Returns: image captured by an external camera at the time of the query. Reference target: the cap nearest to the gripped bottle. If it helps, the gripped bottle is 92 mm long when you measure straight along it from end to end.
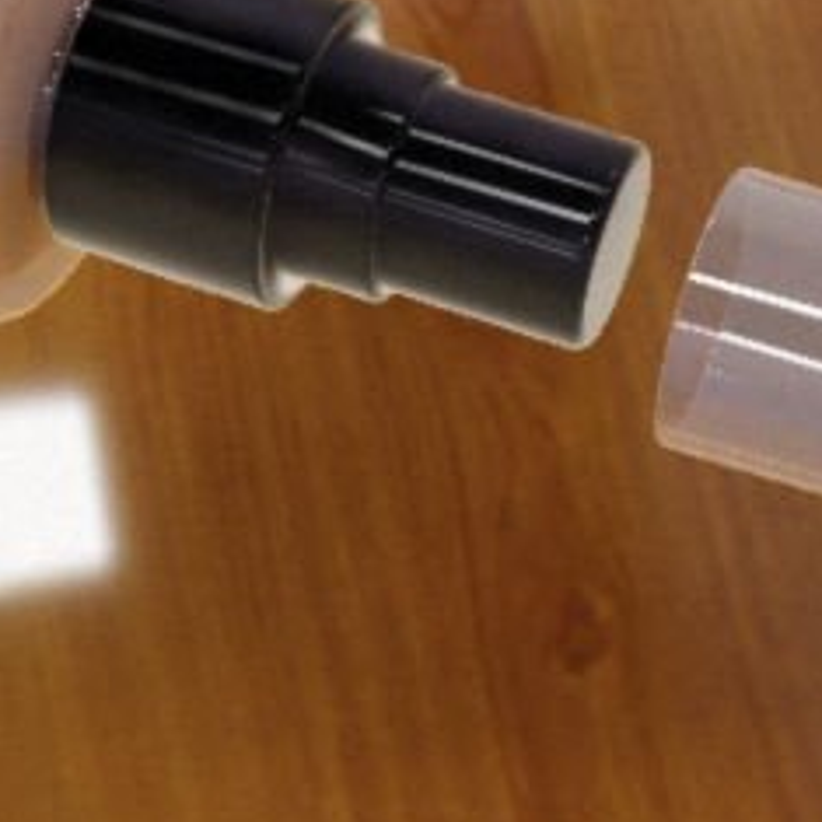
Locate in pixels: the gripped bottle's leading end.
(617, 248)

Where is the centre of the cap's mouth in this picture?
(704, 306)

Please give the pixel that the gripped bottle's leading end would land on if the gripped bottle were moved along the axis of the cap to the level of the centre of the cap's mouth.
(717, 279)

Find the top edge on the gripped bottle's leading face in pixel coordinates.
(650, 144)

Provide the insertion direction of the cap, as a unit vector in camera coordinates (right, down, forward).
[0.93, 0.29, -0.22]

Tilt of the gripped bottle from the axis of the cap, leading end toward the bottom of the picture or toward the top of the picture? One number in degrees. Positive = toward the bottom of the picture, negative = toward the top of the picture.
1

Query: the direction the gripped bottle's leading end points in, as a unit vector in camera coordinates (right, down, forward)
[0.93, 0.30, -0.21]

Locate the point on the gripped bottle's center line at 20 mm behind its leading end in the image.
(344, 163)

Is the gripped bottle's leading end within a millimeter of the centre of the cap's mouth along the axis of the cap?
No

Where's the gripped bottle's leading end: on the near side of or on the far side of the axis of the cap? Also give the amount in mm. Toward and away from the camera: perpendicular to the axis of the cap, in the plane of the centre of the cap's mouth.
1.9 mm to the far side

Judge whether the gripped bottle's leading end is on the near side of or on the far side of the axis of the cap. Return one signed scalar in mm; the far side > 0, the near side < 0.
1.9

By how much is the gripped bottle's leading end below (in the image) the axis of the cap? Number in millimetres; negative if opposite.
-2.0

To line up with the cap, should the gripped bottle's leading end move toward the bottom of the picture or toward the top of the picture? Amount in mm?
2.0 mm down
